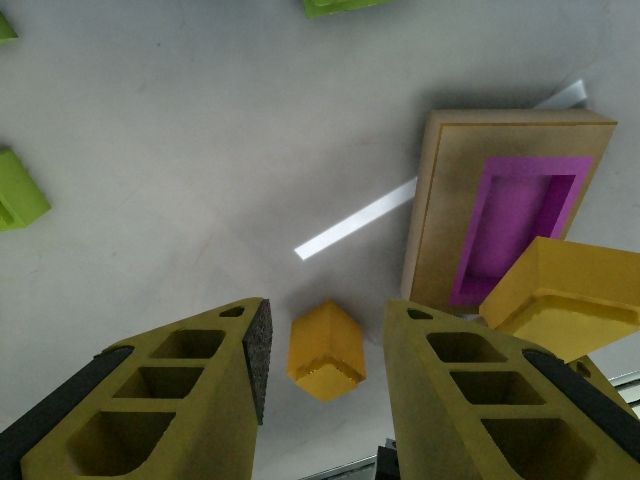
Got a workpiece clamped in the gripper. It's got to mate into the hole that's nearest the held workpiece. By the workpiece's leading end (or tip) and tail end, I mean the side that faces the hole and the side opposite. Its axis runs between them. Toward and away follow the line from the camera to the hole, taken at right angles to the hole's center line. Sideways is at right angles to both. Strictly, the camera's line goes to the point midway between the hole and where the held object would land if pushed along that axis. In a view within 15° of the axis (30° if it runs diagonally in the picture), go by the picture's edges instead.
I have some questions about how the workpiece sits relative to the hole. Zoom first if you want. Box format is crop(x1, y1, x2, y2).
crop(300, 110, 640, 450)
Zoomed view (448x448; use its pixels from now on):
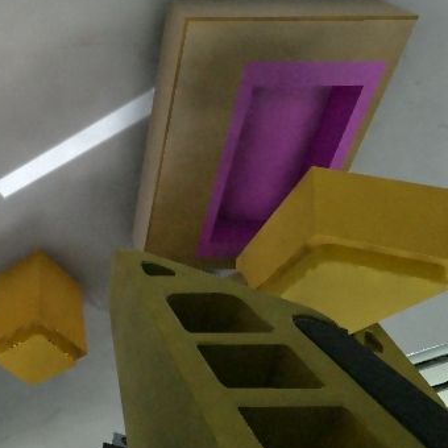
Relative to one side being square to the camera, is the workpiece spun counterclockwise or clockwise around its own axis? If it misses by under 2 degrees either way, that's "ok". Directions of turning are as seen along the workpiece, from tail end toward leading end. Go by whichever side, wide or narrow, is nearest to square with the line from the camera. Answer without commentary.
clockwise
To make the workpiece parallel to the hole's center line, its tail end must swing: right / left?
right
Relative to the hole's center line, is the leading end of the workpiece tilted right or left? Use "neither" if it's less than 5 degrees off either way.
right
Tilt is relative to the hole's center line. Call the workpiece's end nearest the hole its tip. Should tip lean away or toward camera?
away
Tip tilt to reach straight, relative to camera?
8° away from the camera.
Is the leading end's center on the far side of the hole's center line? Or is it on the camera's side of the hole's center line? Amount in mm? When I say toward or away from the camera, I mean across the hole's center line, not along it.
0 mm
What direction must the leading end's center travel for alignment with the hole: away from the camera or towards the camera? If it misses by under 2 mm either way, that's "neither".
neither
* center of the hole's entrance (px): [277, 173]
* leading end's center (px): [323, 231]
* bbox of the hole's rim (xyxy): [208, 85, 364, 243]
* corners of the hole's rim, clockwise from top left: [253, 86], [364, 85], [297, 243], [208, 243]
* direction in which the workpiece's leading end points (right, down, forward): [0.27, -0.83, 0.49]
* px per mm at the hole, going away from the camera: 2.2
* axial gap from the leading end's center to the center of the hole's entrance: 31 mm
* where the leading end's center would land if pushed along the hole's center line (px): [278, 173]
